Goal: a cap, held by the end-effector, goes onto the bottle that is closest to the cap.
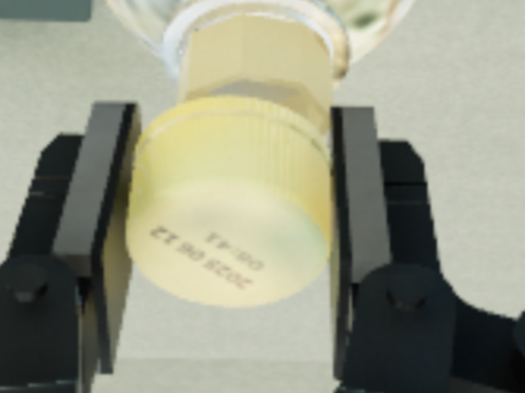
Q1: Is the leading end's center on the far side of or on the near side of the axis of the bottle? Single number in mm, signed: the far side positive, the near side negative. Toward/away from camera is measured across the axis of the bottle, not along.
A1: 0
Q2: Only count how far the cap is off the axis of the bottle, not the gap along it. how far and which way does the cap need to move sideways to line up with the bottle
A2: 3 mm right
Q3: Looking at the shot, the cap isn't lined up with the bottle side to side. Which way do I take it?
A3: Right
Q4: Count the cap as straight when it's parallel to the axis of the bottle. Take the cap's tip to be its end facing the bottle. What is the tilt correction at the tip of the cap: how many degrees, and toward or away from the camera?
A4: 4.1° toward the camera
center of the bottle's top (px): [253, 124]
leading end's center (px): [233, 163]
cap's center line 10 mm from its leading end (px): [230, 214]
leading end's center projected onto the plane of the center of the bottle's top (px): [235, 125]
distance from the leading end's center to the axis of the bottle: 3 mm
